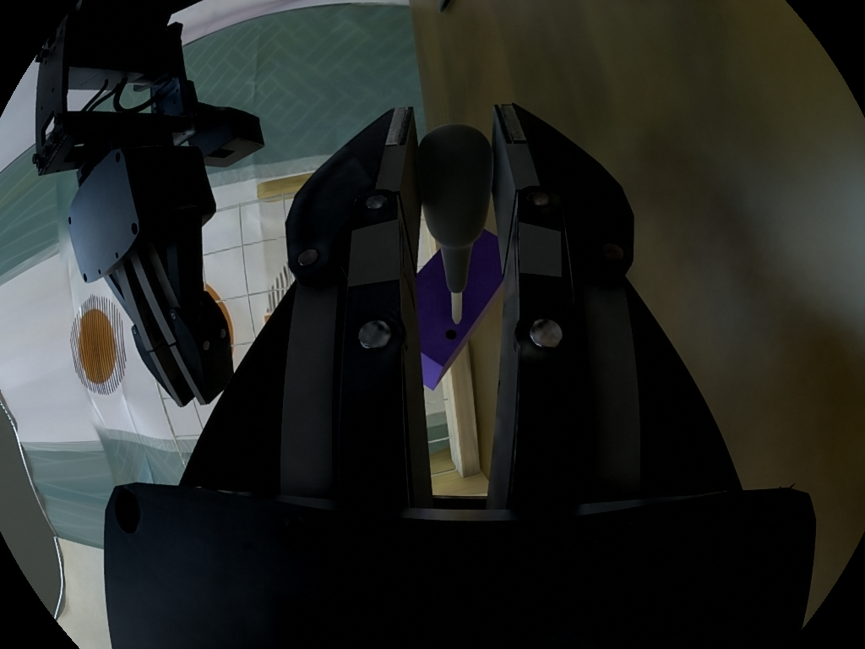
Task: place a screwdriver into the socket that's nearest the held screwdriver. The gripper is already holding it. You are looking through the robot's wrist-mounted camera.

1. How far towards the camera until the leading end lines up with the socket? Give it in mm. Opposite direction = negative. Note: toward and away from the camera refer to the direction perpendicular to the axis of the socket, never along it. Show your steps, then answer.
Leading end at [456, 322], socket at [451, 334]
Gap along the axis ≈ 1.7 mm
Pushed straight in, it lands at [456, 323]
Its miss has a component of 12.1 px away from the camera
Scale that way ≈ 1.7 px/mm
Offset = 12.1 / 1.7 = 7.1 mm
So: 7.1
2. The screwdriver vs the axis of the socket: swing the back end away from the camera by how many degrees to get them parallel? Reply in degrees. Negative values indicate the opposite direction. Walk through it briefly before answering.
If it were straight, the screwdriver would be seen about 30° from end-on
It's seen about 26° from end-on
Its back end leans 30 - 26 = 4° towards the camera, so its leading end points away from the camera
So: 4
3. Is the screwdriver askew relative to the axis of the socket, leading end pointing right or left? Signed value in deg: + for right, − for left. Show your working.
Leading end at [456, 322]
50 mm back along its center line: [456, 264]
If it were straight, that would be at [478, 263]
The difference has a component of 20.1 px left
At about 2.56 px/mm, that's 20.1 / 2.56 = 7.9 mm
Its back end leans asin(7.9 / 50) = 9° that way, so its leading end points right
So: 9
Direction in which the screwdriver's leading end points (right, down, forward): [0.07, 0.44, 0.90]
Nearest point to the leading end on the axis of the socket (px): [451, 333]
